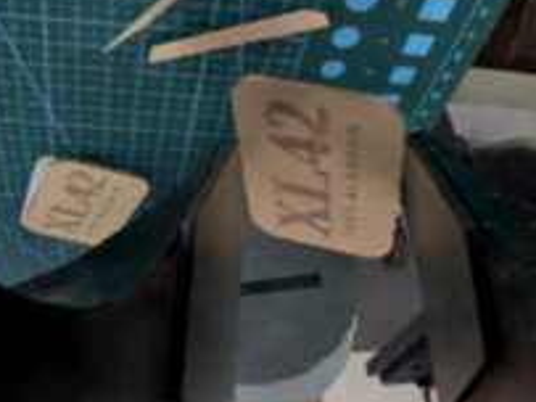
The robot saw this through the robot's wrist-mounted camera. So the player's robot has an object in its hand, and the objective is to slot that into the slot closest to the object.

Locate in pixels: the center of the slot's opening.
x=256, y=287
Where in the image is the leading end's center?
x=320, y=244
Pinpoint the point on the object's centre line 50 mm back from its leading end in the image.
x=316, y=117
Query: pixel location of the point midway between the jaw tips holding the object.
x=317, y=133
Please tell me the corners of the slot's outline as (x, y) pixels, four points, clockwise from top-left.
x=191, y=287, x=320, y=272, x=322, y=286, x=192, y=300
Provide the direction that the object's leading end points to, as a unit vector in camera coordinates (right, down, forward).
[0.09, 0.74, 0.66]
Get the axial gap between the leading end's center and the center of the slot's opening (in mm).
34.8 mm
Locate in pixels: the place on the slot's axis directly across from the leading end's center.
x=246, y=238
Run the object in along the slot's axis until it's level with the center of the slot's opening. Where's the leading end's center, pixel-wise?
x=320, y=292
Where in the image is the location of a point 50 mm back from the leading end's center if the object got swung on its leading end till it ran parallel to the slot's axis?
x=320, y=137
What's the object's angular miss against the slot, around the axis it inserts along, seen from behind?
25 degrees clockwise
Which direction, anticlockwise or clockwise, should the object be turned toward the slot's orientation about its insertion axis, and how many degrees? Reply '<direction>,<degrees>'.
anticlockwise,25
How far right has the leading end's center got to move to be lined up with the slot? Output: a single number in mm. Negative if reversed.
-20.7
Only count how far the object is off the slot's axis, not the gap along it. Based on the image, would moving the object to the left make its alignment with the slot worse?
No
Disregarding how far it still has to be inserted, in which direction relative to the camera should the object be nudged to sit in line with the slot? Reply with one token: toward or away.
away
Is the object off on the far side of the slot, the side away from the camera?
No
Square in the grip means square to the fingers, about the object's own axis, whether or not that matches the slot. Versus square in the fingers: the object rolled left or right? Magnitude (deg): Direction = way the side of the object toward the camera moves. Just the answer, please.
Left, 19°
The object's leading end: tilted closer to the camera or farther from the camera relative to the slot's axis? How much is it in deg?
Closer, 7°
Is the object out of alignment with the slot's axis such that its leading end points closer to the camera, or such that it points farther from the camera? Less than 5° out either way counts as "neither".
Closer
